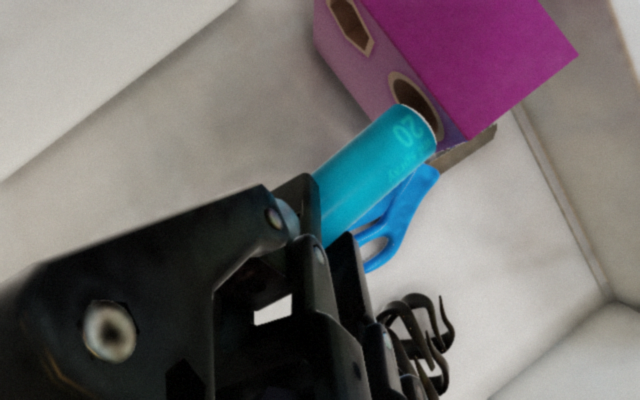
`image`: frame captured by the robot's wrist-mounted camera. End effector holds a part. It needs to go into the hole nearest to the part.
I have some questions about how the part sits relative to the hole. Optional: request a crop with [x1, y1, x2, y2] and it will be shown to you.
[260, 30, 470, 240]
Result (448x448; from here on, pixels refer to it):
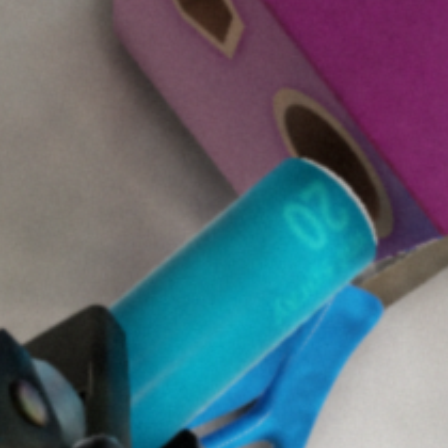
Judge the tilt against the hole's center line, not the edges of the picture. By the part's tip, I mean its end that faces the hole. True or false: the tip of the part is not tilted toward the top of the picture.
False
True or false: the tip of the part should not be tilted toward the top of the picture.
True
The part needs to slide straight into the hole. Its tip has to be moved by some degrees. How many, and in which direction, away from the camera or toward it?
6.6 degrees, toward the camera.
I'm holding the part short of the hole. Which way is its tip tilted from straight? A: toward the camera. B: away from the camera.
B
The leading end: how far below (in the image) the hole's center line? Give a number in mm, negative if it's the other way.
5.9
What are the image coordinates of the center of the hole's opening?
(331, 165)
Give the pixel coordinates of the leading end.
(333, 205)
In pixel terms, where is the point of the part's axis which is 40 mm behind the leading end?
(161, 353)
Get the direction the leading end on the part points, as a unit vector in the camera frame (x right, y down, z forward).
[0.75, -0.64, 0.13]
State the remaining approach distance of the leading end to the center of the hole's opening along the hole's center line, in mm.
3.8 mm
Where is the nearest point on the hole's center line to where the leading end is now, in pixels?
(313, 178)
